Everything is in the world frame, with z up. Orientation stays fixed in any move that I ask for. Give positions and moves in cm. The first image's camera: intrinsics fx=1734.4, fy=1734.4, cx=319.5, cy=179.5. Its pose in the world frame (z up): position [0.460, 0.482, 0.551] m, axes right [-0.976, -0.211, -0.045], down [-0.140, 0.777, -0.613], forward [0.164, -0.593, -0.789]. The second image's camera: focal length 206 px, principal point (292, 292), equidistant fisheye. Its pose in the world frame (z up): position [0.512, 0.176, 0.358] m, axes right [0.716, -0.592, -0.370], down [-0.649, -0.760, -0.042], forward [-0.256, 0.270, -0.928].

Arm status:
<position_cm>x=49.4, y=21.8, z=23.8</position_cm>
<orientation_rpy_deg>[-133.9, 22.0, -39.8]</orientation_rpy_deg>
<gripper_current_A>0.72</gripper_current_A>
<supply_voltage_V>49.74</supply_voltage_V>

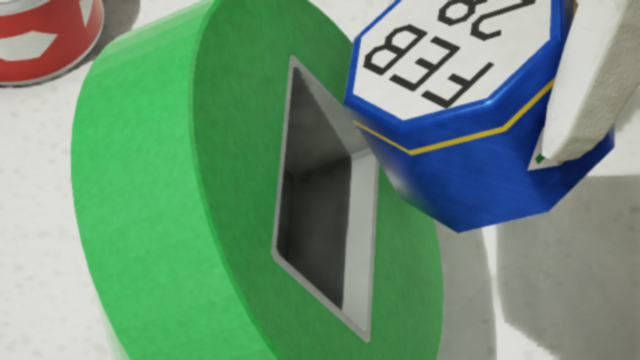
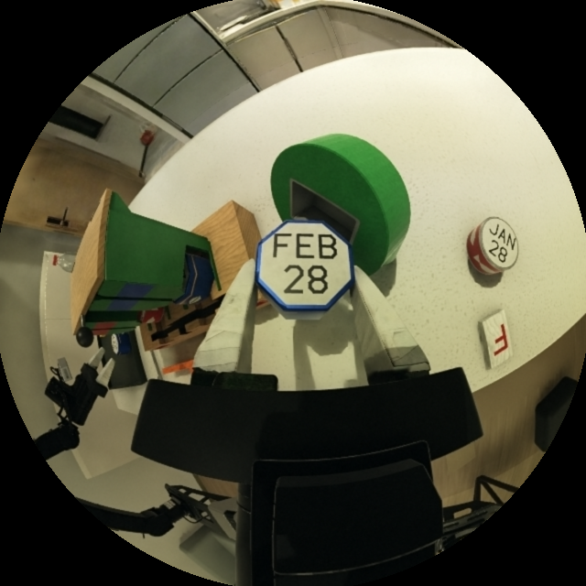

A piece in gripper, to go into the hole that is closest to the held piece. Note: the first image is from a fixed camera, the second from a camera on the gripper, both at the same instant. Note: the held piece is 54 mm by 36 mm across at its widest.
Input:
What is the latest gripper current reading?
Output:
0.72 A
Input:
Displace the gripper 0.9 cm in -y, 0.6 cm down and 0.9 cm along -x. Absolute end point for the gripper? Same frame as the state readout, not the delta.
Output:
x=48.5, y=20.9, z=23.2
